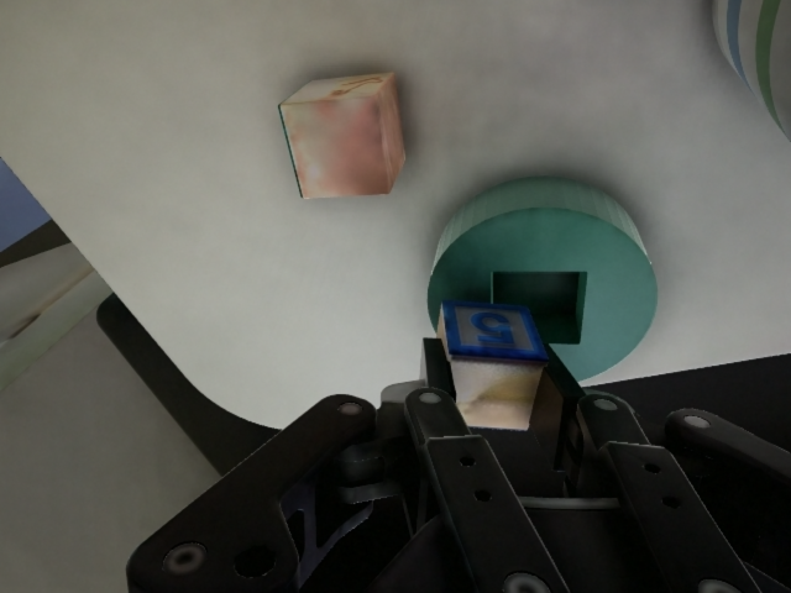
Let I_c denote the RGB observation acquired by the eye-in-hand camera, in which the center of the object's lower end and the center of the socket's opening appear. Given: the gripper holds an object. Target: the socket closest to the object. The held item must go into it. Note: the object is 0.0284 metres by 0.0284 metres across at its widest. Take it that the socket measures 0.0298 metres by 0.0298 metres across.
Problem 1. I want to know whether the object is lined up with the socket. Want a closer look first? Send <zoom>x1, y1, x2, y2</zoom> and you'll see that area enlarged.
<zoom>320, 180, 630, 490</zoom>
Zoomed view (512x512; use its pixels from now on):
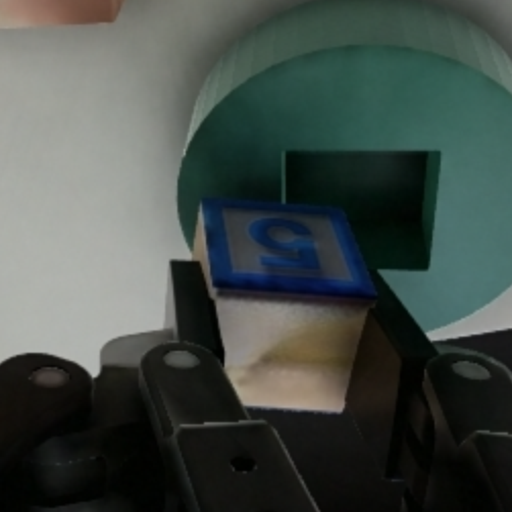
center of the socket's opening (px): [357, 212]
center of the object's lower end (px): [260, 259]
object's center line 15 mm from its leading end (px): [270, 305]
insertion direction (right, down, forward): [0.18, -0.58, 0.80]
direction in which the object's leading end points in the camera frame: [0.01, -0.52, 0.86]
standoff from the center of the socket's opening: 6.6 mm
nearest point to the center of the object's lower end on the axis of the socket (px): [358, 232]
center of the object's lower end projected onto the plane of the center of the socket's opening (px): [261, 239]

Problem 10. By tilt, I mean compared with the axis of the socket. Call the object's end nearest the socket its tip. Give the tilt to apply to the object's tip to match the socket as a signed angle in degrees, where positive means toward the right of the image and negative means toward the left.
+11°

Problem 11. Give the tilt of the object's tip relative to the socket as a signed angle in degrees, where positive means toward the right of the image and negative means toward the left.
-11°

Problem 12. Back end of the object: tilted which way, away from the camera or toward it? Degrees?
Toward the camera, 4°

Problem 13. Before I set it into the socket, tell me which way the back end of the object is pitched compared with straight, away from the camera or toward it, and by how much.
Toward the camera by 4°

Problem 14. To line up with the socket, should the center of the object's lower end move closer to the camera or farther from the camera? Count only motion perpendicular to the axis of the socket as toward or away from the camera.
closer

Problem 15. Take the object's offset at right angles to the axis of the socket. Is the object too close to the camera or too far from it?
Too far

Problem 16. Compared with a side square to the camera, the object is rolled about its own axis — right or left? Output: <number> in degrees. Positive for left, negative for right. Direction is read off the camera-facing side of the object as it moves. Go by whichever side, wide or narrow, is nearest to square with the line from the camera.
-20

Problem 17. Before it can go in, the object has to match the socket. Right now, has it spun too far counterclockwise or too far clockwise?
clockwise

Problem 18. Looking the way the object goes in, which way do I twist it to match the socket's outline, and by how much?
Counterclockwise, 12°

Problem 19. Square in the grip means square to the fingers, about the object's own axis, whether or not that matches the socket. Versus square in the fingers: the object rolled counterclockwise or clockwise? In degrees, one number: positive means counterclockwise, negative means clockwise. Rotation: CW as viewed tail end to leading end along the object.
-2
